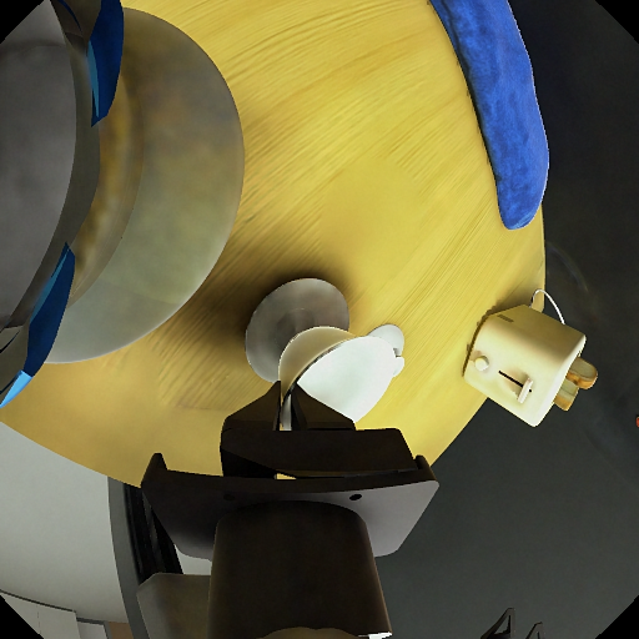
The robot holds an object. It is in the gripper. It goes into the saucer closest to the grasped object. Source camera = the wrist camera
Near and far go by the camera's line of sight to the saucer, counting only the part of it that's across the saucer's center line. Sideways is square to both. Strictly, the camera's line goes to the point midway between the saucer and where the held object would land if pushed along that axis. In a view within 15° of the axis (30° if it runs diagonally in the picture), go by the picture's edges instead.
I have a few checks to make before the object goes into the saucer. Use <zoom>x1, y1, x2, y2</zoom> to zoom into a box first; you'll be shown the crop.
<zoom>170, 220, 400, 450</zoom>
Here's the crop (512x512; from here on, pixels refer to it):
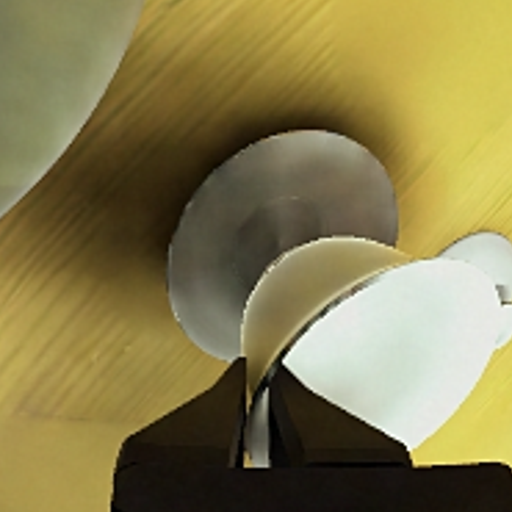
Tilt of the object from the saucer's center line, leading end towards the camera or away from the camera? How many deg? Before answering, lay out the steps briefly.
If it were straight, the object would be seen about 41° from end-on
It's seen about 46° from end-on
Its back end leans 46 - 41 = 5° away from the camera, so its leading end points towards the camera
Answer: 5° towards
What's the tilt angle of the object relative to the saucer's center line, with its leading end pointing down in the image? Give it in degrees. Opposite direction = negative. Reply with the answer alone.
-4
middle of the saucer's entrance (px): (293, 257)
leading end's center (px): (300, 288)
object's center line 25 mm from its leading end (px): (337, 332)
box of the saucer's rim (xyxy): [178, 141, 392, 358]
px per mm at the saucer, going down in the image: 2.8
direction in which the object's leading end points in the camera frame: [-0.50, -0.48, 0.72]
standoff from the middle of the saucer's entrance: 10.8 mm
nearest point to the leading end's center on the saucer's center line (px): (307, 270)
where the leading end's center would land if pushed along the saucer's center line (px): (286, 273)
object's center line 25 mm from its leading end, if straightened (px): (338, 325)
